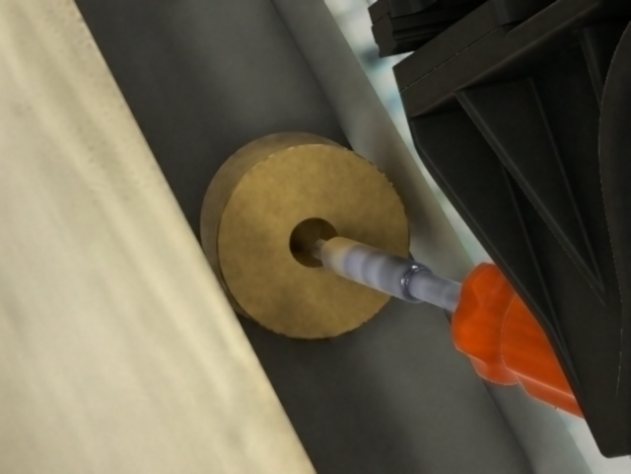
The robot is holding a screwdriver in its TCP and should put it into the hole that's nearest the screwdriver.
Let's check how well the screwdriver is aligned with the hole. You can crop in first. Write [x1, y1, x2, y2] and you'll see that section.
[250, 210, 350, 310]
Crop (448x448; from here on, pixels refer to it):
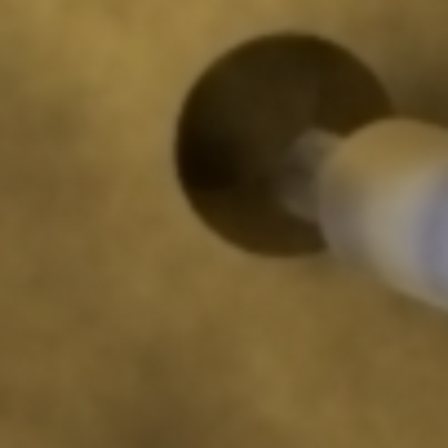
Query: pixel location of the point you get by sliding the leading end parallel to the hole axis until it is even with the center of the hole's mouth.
(280, 151)
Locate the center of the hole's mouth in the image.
(286, 145)
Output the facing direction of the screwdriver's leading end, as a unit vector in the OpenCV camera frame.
[-0.42, -0.15, 0.90]
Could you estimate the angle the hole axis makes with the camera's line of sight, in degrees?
13
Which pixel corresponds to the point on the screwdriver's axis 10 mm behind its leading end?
(367, 190)
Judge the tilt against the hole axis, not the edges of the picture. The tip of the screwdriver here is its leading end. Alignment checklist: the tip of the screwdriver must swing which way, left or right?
right
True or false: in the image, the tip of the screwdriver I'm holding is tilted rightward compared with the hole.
False
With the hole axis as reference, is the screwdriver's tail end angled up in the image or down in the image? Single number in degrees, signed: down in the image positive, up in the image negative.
1
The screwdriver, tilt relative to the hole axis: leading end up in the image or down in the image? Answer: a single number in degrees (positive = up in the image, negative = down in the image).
1
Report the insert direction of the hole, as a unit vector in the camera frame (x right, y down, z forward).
[-0.17, -0.14, 0.97]
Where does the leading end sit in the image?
(298, 165)
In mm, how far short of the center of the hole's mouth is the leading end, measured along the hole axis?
Hard to tell from nearly end-on: about 0 to 52 mm. A look from the side would settle it.
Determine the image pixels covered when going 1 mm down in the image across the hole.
15.9
